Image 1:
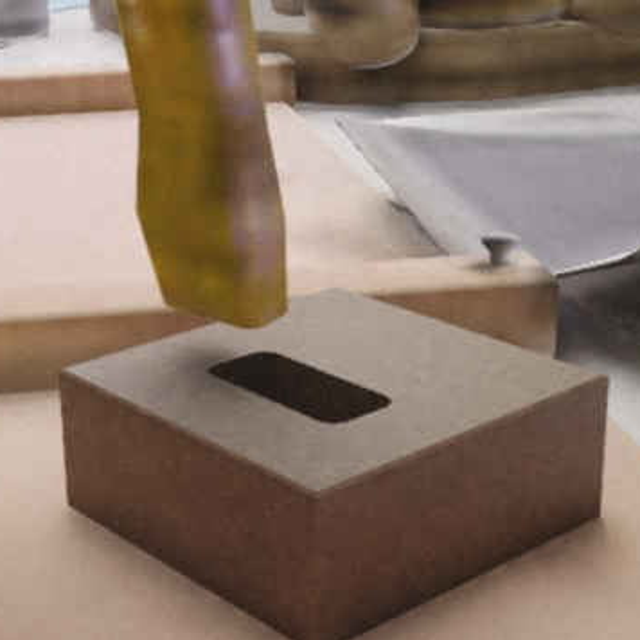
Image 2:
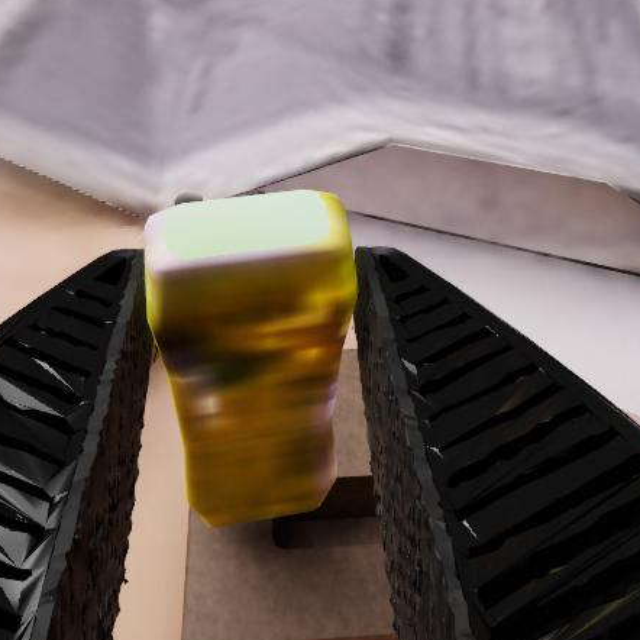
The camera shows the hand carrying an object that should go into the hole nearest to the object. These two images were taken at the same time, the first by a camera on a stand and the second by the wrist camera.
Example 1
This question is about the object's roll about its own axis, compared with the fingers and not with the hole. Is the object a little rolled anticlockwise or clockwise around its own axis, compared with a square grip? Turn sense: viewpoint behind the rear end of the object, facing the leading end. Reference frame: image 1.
anticlockwise

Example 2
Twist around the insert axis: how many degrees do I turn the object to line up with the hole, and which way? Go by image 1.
7°, clockwise

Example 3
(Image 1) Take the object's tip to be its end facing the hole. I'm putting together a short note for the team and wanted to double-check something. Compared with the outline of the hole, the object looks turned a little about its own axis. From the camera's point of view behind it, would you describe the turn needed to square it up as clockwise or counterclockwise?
Clockwise

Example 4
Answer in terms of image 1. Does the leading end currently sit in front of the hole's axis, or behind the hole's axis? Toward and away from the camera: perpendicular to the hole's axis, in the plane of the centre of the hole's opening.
behind

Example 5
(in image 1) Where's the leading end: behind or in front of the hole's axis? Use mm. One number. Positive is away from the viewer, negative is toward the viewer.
13.0

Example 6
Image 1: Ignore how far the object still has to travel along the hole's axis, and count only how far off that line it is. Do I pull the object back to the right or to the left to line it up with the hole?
right

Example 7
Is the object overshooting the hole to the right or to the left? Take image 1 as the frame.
left

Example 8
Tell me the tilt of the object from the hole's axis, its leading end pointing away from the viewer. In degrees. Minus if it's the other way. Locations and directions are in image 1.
7

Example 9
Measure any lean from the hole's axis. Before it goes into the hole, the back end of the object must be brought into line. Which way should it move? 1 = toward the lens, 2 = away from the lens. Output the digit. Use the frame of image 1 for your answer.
2

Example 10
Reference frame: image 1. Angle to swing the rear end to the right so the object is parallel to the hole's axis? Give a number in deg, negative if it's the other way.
8
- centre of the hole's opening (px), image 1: [297, 385]
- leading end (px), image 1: [225, 312]
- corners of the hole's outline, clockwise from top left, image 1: [200, 369], [265, 348], [400, 401], [332, 427]
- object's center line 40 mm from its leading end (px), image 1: [183, 79]
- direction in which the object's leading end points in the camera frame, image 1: [0.16, 0.88, 0.44]
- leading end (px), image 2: [262, 497]
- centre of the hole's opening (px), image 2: [349, 510]
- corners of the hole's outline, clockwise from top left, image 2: [270, 480], [421, 472], [431, 540], [271, 550]
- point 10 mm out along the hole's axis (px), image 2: [351, 486]
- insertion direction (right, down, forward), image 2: [-0.05, 0.73, 0.68]
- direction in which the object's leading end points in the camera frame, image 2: [-0.07, 0.59, 0.80]
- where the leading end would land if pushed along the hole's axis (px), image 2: [263, 515]
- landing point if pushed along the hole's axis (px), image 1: [226, 356]

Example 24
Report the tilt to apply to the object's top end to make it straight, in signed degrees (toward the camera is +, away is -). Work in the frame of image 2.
-10°

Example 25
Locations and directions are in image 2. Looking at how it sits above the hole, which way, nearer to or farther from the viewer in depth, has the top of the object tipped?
Toward the viewer

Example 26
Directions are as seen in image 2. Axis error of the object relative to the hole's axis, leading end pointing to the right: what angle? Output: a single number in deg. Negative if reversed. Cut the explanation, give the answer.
-1

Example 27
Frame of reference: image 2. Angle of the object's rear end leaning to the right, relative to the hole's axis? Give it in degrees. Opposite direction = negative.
1
